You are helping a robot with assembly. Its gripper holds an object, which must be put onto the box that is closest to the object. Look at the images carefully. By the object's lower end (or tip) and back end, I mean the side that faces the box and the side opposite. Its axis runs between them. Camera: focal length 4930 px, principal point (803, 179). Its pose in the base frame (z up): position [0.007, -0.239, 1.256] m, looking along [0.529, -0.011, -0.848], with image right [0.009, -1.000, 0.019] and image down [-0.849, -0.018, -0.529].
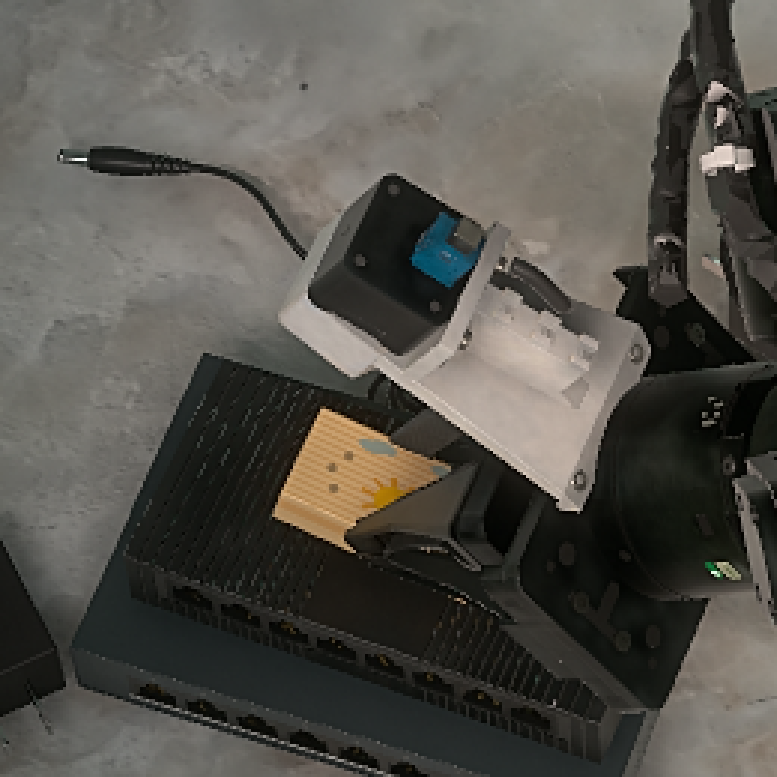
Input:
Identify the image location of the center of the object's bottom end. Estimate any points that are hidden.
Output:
(389, 517)

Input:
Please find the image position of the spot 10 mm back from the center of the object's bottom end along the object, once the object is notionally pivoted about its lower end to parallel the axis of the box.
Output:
(387, 500)

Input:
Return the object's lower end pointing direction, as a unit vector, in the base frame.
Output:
[0.08, 0.22, -0.97]

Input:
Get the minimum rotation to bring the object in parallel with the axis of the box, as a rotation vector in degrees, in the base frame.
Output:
[-13, 5, 0]

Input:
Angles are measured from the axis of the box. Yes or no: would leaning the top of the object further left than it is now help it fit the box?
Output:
yes

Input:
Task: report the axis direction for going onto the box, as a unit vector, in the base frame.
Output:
[0.00, 0.00, -1.00]

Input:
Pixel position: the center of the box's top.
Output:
(407, 536)

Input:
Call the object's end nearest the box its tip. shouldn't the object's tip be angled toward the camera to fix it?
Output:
yes

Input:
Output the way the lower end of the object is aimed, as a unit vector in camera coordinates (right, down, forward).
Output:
[-0.24, 0.44, 0.87]

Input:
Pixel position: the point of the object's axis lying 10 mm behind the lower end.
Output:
(395, 503)

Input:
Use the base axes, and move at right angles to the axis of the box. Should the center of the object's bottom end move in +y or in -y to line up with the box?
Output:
-y

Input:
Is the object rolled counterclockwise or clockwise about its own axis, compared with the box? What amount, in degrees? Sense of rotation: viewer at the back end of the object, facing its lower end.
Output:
1° counterclockwise

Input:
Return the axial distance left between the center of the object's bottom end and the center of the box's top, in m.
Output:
0.0081
